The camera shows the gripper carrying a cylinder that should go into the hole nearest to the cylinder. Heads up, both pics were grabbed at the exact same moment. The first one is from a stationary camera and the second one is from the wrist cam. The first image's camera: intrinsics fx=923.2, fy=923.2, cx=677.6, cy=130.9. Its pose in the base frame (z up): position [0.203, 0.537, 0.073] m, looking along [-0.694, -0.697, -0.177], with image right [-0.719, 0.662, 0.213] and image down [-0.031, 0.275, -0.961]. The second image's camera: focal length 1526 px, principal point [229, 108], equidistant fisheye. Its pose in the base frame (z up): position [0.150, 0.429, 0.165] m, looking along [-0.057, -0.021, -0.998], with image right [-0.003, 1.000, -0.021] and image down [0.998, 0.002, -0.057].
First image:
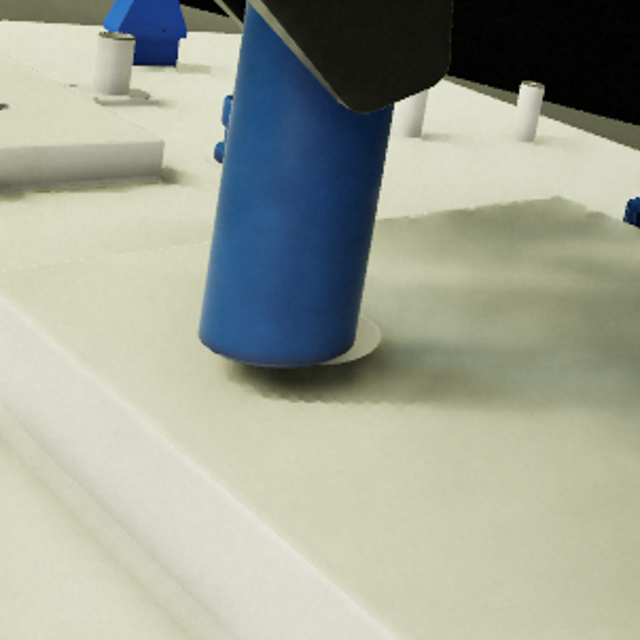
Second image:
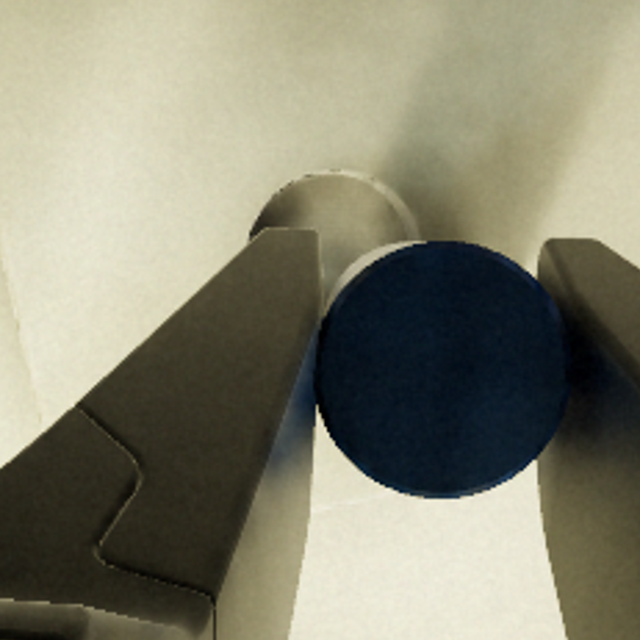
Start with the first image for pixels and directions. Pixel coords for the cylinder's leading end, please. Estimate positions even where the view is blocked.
[278, 339]
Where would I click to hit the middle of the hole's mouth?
[307, 331]
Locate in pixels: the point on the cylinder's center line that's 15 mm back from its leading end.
[298, 209]
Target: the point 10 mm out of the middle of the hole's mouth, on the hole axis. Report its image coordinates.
[319, 254]
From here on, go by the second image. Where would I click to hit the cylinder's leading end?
[409, 328]
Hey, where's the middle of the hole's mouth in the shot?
[334, 259]
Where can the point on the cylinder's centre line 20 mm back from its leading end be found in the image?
[419, 341]
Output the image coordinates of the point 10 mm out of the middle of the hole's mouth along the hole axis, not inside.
[340, 264]
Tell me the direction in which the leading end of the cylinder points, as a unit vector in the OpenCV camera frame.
[0.07, 0.09, 0.99]
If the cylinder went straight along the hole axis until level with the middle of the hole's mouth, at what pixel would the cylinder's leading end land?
[406, 325]
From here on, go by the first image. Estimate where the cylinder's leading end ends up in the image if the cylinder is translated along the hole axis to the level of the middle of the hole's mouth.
[274, 364]
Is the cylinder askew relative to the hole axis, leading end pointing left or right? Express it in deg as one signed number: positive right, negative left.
-0.5
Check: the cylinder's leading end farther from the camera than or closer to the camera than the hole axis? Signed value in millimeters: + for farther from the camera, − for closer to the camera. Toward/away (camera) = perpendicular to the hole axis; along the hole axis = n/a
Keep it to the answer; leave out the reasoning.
-9
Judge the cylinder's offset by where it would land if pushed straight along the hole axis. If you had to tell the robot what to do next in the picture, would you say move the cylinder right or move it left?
I'd say move it right.
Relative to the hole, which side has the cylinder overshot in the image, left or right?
Left
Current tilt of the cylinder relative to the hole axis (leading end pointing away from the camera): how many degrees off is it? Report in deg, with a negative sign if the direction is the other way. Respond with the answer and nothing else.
-3.5
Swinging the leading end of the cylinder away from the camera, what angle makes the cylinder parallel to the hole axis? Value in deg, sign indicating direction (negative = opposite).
3.5
